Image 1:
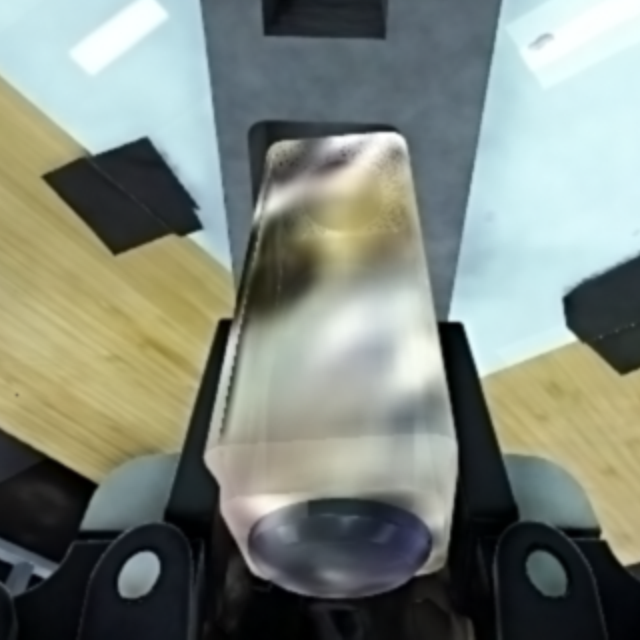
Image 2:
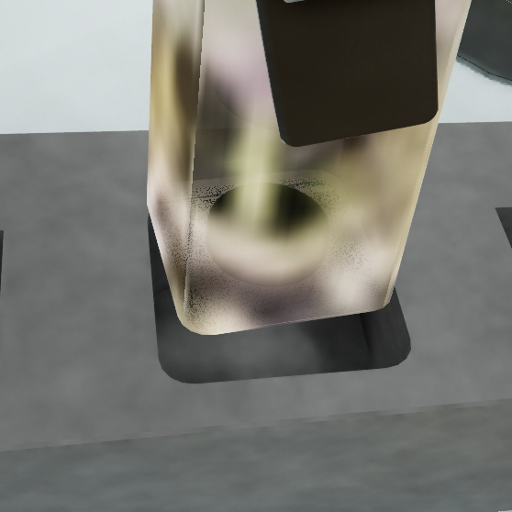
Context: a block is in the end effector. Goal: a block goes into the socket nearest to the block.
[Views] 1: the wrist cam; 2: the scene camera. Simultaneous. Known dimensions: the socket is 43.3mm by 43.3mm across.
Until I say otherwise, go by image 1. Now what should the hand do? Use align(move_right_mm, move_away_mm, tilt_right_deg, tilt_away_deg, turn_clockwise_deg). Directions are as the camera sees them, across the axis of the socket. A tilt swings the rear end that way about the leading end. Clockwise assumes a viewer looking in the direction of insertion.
align(-5.2, 1.3, -2, -2, 7)

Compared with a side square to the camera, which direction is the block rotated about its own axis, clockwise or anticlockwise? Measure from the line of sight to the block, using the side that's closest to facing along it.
Anticlockwise

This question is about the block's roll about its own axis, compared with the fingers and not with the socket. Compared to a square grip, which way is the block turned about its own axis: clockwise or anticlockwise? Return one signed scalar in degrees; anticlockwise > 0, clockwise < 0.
8
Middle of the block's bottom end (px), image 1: [342, 187]
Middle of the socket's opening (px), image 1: [324, 183]
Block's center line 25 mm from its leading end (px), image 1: [341, 258]
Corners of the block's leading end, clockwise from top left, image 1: [264, 140], [405, 128], [411, 229], [287, 238]
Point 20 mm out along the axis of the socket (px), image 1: [319, 235]
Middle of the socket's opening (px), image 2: [274, 278]
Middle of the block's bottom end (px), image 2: [266, 248]
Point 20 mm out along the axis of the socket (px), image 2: [284, 198]
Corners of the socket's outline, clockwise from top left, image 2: [145, 199], [366, 191], [418, 365], [160, 386]
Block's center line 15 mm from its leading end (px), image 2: [274, 186]
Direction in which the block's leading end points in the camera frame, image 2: [-0.16, 0.73, 0.67]
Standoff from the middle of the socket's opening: 2.5 mm
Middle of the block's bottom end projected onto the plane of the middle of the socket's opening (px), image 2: [265, 257]
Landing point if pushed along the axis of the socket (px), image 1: [342, 181]

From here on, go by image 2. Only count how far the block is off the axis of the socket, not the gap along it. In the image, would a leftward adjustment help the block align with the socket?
No
